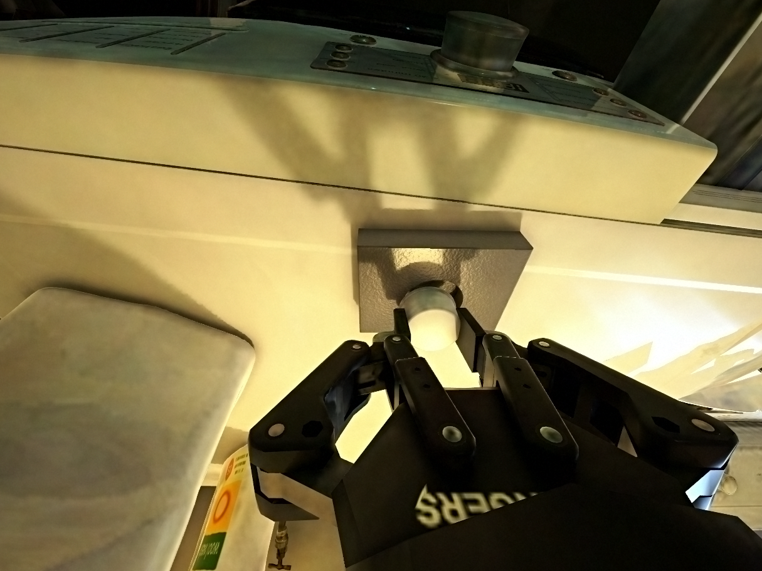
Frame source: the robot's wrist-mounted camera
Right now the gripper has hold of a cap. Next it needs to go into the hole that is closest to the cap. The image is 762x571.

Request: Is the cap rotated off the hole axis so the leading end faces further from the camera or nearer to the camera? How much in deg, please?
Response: Further, 10°
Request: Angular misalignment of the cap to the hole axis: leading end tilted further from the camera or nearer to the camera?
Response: Further
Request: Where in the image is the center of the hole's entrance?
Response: (432,302)
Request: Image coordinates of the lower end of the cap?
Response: (426,310)
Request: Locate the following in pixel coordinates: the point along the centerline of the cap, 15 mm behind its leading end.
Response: (430,325)
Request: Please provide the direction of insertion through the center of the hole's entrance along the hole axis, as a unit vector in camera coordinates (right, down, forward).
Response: [-0.02, -0.63, 0.77]
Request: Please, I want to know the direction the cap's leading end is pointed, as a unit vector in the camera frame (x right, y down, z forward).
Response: [-0.01, -0.48, 0.87]
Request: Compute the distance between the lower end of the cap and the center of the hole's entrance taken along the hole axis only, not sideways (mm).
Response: 6.2 mm
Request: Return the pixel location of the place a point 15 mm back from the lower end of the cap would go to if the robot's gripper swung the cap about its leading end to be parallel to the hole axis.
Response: (430,328)
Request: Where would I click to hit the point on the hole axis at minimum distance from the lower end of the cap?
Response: (434,308)
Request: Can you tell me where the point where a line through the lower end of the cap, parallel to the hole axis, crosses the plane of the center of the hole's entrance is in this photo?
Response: (425,303)
